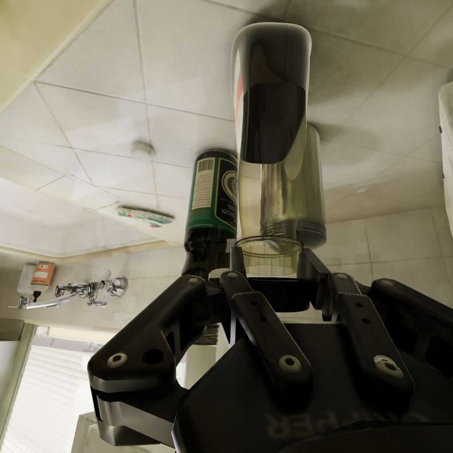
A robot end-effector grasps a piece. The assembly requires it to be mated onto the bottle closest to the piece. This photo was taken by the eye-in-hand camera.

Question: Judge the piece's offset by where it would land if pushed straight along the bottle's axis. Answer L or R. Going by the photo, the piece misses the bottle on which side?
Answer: R
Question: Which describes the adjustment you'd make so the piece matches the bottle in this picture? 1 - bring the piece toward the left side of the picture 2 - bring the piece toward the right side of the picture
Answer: 1
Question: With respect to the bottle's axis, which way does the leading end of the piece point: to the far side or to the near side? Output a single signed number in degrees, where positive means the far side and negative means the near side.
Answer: -12.3
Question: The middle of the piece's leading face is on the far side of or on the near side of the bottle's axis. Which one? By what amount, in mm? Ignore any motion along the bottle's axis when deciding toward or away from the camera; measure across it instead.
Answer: Unclear from this view: somewhere between 9.0 mm to the near side and 4.0 mm to the far side. A closer look or another angle would help.
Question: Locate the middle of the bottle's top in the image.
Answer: (268, 271)
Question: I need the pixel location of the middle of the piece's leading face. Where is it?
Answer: (273, 278)
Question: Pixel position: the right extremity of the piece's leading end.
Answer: (309, 279)
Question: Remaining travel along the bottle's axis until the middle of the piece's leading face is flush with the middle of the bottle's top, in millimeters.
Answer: 5.3 mm
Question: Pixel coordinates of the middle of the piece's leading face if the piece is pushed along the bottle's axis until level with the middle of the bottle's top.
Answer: (273, 269)
